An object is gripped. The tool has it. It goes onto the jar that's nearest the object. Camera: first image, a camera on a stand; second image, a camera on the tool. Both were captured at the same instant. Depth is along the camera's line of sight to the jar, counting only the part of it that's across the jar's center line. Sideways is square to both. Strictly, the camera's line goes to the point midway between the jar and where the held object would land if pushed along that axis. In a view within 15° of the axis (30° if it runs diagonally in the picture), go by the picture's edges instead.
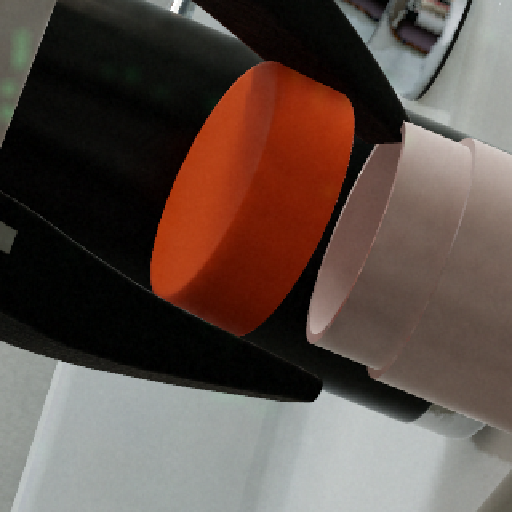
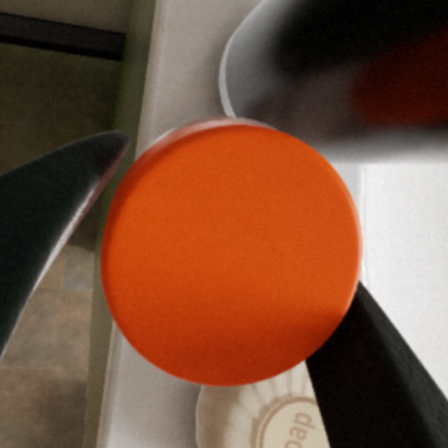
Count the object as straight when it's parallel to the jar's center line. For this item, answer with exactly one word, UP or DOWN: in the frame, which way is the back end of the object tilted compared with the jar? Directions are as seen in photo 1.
UP
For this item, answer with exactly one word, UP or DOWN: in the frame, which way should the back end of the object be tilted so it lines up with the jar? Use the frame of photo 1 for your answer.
DOWN
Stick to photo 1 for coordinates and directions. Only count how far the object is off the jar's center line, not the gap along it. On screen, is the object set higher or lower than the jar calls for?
lower
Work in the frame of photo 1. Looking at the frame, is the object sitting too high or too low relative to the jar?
Too low
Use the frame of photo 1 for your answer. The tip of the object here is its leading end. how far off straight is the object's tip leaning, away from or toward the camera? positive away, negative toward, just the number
+8°
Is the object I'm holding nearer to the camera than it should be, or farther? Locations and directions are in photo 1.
It's nearer than it should be.
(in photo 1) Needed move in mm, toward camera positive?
-9.2 mm
